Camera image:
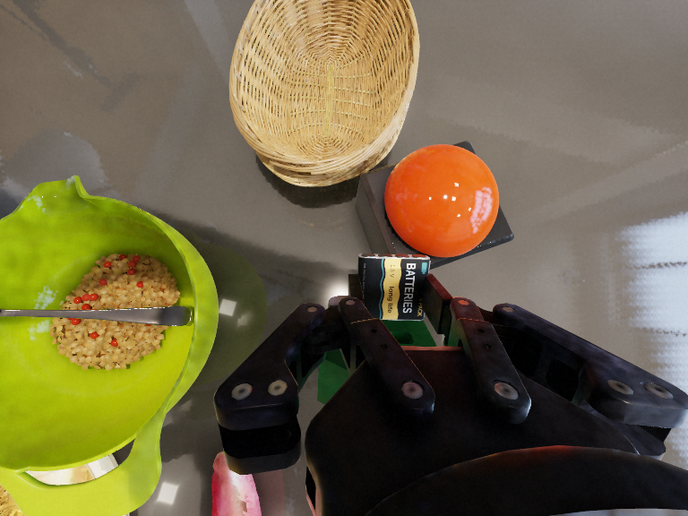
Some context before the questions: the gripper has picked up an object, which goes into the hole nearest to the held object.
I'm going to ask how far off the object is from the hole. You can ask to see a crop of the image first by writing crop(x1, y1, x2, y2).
crop(330, 220, 480, 370)
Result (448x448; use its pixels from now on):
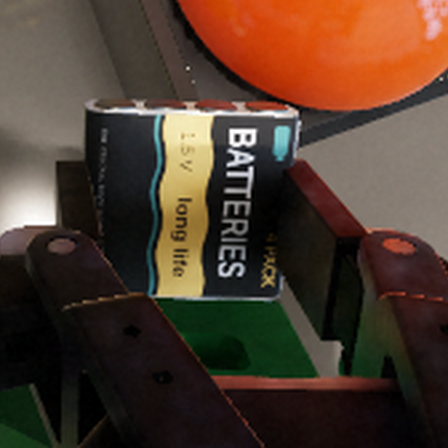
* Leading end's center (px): (177, 290)
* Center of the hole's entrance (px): (145, 346)
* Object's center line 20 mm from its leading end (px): (183, 206)
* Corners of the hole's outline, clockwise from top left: (43, 323), (239, 335), (254, 371), (43, 359)
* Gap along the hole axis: 14.0 mm
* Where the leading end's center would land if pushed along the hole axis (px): (170, 342)
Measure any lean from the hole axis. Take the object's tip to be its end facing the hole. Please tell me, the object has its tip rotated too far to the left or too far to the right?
Too far to the right.
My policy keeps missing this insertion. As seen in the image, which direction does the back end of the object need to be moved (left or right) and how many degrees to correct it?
Right, 4 degrees
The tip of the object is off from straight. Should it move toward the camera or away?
away
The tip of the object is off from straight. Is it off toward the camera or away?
toward
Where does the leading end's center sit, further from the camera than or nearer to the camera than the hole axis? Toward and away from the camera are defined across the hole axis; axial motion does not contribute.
Further
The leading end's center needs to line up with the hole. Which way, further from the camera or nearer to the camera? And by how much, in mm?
3.4 mm nearer
